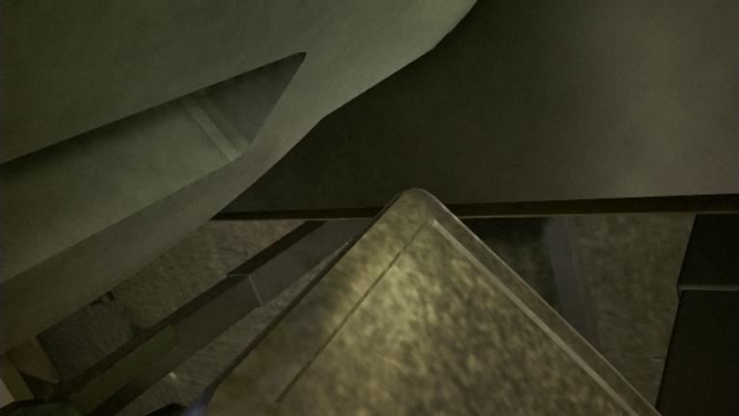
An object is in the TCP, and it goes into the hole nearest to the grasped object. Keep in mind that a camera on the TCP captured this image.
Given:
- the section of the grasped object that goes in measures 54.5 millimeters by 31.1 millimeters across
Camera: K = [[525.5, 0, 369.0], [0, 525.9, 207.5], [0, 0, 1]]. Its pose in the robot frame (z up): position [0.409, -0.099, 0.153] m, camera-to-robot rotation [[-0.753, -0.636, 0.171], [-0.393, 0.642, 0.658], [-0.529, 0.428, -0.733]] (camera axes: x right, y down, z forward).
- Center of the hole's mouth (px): [143, 168]
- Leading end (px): [286, 302]
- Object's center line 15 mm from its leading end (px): [356, 374]
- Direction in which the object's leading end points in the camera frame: [-0.70, -0.71, 0.04]
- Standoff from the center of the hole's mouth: 29.0 mm
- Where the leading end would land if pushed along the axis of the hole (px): [162, 155]

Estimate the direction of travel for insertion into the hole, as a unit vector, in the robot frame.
[0.98, -0.22, 0.00]

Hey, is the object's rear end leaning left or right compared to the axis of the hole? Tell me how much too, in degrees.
4° right

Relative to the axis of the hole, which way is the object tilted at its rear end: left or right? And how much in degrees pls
4° right

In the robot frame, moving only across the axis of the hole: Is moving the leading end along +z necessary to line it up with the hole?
Yes

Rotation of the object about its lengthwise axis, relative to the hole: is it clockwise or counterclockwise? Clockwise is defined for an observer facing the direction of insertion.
Clockwise

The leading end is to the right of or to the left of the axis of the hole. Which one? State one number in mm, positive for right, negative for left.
3.4

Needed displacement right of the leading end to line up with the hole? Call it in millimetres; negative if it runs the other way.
-3.4

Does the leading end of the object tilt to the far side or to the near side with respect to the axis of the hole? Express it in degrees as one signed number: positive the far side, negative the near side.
2

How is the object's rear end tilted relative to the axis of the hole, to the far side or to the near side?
Near side

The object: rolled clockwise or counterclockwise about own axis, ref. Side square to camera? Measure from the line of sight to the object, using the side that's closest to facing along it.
Clockwise

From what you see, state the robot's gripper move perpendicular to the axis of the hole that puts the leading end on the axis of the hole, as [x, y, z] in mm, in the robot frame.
[0.4, 1.8, 2.9]
